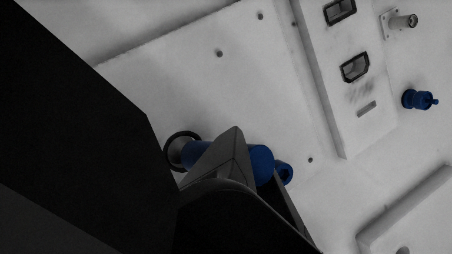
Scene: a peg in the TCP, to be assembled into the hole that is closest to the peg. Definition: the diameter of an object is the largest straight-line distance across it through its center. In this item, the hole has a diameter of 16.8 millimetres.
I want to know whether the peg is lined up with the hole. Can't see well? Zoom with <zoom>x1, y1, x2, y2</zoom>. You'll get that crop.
<zoom>140, 80, 300, 240</zoom>
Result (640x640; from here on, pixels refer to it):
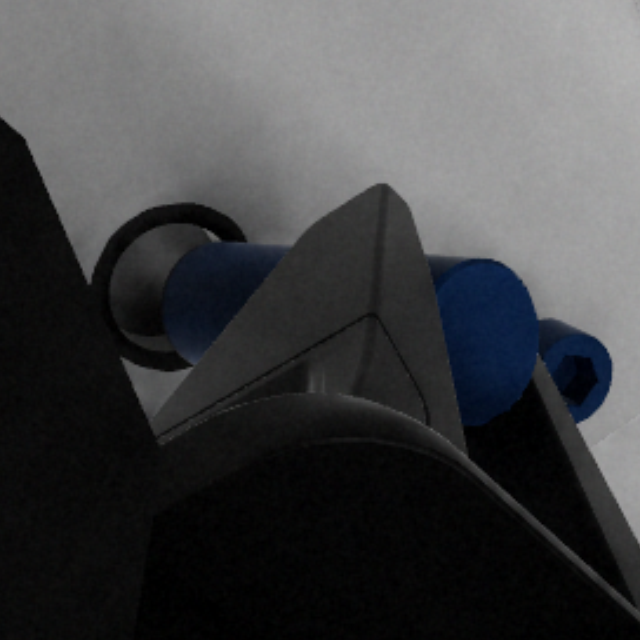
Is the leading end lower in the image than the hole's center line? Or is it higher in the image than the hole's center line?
lower
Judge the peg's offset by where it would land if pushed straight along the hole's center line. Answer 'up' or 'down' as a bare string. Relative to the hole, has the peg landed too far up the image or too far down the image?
down
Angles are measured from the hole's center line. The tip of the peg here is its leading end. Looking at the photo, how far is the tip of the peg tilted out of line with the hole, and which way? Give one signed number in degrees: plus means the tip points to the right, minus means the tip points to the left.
-12°
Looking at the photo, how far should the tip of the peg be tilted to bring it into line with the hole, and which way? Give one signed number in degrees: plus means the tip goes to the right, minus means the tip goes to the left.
12°
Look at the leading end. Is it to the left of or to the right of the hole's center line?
right
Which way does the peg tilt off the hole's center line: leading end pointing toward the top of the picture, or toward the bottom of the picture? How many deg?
down, 9°
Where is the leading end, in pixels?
(215, 304)
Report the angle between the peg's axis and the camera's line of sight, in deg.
31°
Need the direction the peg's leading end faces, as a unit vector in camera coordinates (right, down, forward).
[-0.59, 0.00, 0.81]
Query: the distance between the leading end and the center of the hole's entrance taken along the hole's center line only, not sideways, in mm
4.9 mm
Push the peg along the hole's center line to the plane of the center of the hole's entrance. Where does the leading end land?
(202, 294)
